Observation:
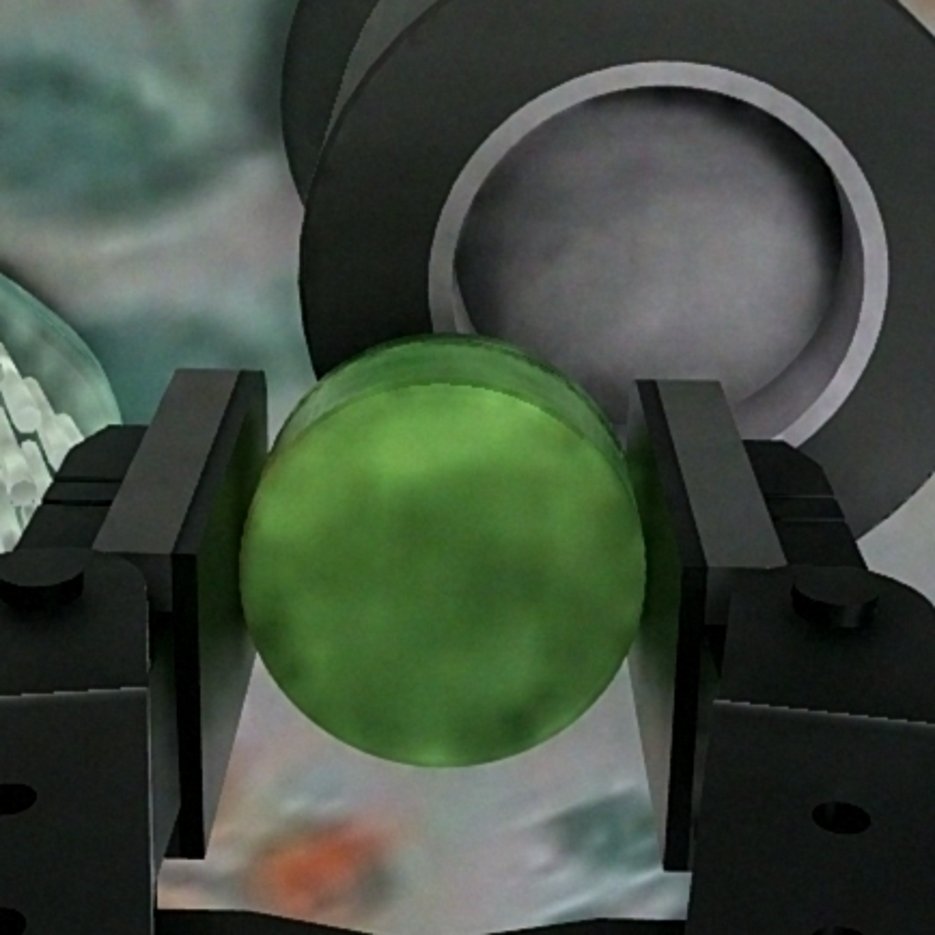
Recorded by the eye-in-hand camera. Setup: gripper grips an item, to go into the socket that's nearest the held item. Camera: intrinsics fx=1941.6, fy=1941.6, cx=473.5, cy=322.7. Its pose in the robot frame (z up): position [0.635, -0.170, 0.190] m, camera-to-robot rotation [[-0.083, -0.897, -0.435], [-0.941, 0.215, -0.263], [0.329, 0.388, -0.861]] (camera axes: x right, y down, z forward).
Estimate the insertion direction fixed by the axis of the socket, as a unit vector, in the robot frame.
[-0.09, -0.33, -0.94]
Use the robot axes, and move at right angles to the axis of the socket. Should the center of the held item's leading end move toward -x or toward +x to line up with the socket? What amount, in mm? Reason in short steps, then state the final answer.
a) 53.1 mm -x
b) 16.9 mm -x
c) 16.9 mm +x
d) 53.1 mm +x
Move to the right ≈ 18.2 mm, along [0.00, -0.94, 0.33]
Move further from the camera ≈ -16.9 mm, along [-1.00, 0.03, 0.09]
x: 18.2 × 0.0 + -16.9 × -1.0 = 16.9 mm
=> c
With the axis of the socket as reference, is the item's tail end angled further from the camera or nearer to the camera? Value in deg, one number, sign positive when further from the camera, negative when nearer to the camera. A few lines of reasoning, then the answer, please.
If it were straight, the item would be seen about 26° from end-on
It's seen about 16° from end-on
Its tail end leans 26 - 16 = 10° nearer to the camera, so its leading end points further from the camera
=> -10
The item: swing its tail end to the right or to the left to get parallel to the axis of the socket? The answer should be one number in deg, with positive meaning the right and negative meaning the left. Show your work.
Leading end at x=447, y=516
10 mm back along its center line: x=444, y=552
If it were straight, that would be at x=444, y=574
The difference has a component of 1.8 px to the right
At about 13.16 px/mm, that's 1.8 / 13.16 = 0.1 mm
Its tail end leans asin(0.1 / 10) = 1° that way, so its leading end points to the left
=> -1
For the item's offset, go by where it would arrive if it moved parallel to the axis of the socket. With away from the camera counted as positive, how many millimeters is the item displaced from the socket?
16.9 mm
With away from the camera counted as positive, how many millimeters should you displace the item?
-16.9 mm
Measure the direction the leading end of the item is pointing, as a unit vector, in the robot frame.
[-0.27, -0.31, -0.91]
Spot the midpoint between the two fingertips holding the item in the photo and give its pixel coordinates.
x=445, y=518
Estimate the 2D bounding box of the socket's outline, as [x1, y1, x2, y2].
[452, 85, 864, 474]
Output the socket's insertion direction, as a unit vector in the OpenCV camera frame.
[0.01, -0.35, 0.94]
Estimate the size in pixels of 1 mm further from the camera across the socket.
11.9
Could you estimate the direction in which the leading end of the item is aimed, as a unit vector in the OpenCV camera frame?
[0.01, -0.18, 0.98]
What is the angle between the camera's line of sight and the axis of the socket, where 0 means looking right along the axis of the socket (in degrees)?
20
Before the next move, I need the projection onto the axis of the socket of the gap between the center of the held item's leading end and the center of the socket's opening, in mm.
3.8
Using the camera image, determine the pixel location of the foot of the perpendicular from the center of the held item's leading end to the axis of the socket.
x=661, y=303
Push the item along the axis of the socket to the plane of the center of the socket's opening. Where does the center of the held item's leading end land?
x=448, y=496
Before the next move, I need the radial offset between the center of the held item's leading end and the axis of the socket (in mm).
24.8
